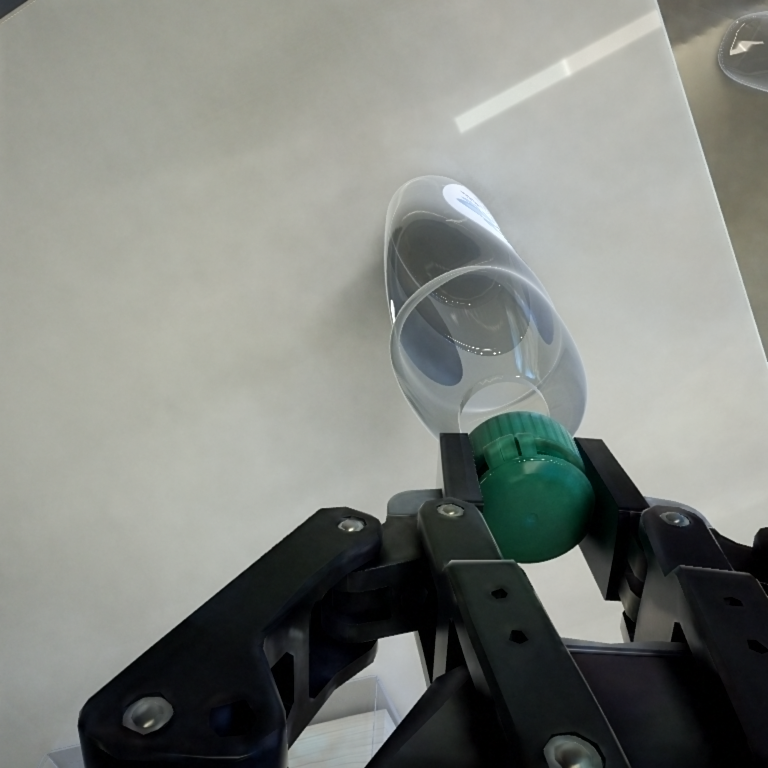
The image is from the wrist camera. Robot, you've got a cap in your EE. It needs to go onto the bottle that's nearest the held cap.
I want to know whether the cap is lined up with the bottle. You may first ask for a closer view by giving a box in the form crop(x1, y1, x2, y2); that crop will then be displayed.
crop(380, 290, 660, 570)
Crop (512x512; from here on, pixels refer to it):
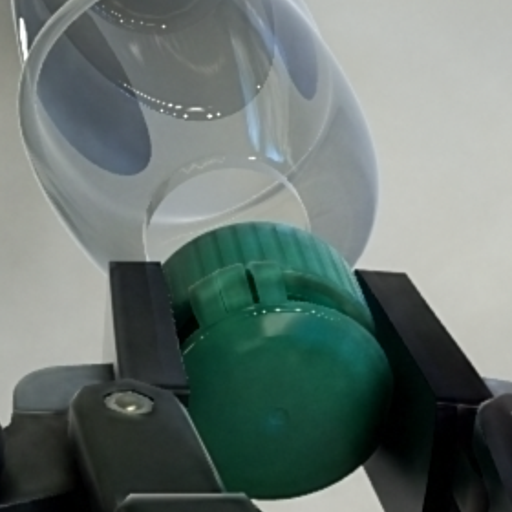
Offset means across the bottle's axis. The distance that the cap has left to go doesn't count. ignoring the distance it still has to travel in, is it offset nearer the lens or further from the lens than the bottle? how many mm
further from the lens, 6 mm
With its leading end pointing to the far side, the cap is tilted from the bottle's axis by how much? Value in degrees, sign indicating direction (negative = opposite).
0
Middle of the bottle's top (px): (223, 229)
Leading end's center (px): (250, 318)
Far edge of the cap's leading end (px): (276, 404)
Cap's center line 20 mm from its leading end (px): (276, 406)
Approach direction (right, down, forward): [0.02, -0.41, 0.91]
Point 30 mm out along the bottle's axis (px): (257, 342)
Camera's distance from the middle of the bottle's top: 17.9 cm
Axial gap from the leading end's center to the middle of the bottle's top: 14 mm
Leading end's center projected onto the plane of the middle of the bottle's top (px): (234, 266)
